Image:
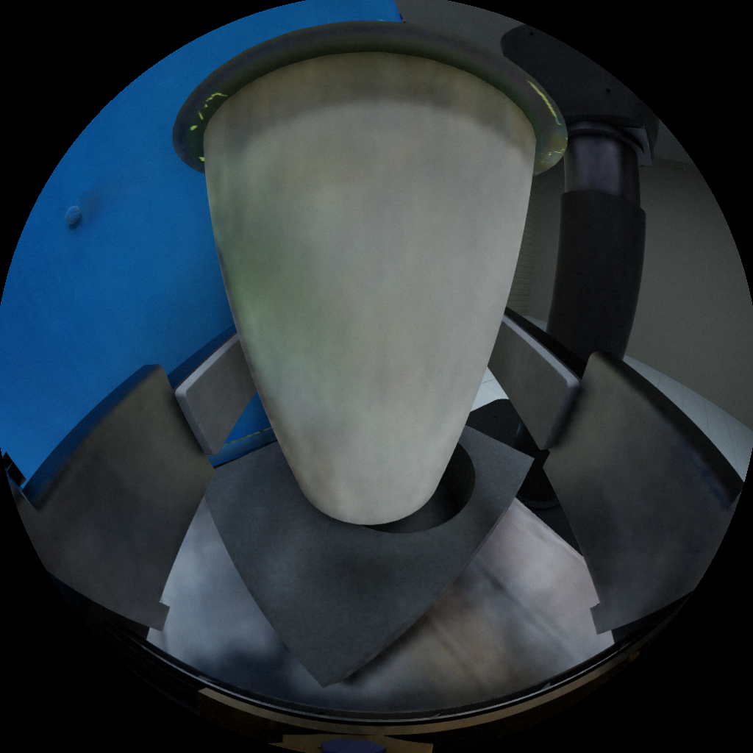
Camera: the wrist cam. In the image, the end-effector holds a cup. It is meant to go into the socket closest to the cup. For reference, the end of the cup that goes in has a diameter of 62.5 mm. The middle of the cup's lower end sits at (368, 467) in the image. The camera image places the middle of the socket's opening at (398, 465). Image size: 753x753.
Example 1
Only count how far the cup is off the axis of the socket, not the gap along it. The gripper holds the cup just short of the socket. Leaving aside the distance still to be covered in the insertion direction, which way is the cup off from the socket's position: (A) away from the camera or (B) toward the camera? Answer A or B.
B
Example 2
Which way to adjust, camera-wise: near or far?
Far.
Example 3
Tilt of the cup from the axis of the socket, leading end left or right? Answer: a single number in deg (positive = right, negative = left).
-0.2
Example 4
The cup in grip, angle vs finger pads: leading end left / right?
Left
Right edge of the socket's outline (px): (473, 465)
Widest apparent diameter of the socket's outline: 155 px
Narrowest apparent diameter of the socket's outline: 113 px
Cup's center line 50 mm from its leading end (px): (367, 343)
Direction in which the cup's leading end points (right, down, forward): [-0.01, 0.89, 0.46]
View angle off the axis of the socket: 44.2°
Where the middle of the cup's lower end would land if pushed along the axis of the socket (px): (368, 472)
